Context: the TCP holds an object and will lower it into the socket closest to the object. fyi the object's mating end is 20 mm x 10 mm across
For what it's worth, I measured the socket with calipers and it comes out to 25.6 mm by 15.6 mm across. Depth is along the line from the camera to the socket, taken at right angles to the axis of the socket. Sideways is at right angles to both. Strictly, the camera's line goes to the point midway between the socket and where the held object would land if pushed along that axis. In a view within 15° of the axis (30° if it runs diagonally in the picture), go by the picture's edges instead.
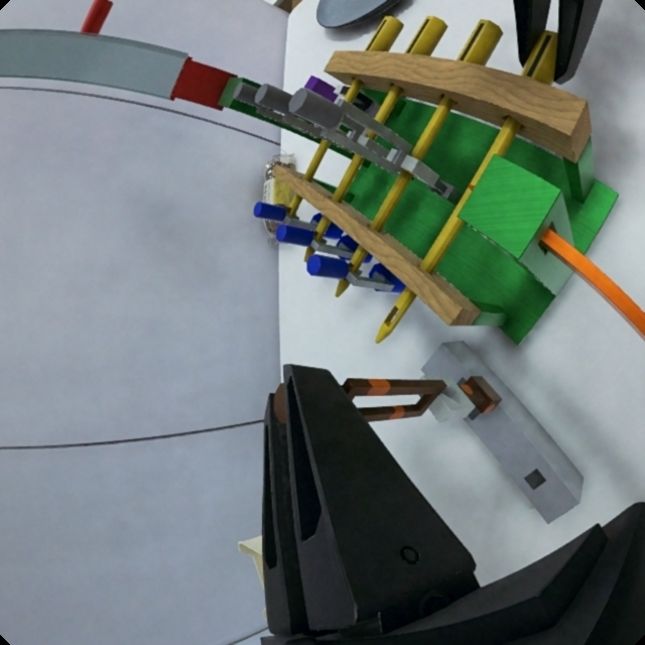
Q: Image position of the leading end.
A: (487, 393)
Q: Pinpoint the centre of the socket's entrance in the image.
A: (467, 399)
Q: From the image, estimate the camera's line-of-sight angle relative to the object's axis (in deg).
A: 24.9 degrees
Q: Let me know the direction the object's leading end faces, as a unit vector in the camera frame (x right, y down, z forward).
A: [0.82, 0.14, 0.56]
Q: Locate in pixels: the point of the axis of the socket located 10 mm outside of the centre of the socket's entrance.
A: (461, 402)
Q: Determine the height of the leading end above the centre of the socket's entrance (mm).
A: 10.0 mm
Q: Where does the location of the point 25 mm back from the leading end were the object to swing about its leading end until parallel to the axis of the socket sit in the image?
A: (472, 402)
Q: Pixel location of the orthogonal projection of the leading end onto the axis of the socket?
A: (462, 402)
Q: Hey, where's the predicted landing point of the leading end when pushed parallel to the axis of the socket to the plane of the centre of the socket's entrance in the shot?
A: (491, 390)
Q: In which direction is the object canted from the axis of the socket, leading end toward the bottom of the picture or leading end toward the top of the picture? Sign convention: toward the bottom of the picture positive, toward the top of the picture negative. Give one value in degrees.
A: +10.4
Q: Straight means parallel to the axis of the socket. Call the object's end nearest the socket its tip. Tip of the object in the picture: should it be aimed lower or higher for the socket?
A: higher
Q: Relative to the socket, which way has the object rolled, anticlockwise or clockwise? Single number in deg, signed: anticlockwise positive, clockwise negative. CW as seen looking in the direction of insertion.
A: +3.1
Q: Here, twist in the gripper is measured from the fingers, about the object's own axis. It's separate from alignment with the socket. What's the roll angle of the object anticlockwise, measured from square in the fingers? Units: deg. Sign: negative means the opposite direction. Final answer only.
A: +1.4
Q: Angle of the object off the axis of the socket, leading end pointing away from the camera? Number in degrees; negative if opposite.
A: -2.0
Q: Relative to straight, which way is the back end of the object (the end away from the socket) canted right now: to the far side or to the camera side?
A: Far side
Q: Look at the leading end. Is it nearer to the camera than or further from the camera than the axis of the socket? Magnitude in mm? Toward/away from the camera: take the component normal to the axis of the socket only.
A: nearer, 17.4 mm
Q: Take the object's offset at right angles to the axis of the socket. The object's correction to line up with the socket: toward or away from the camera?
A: Away
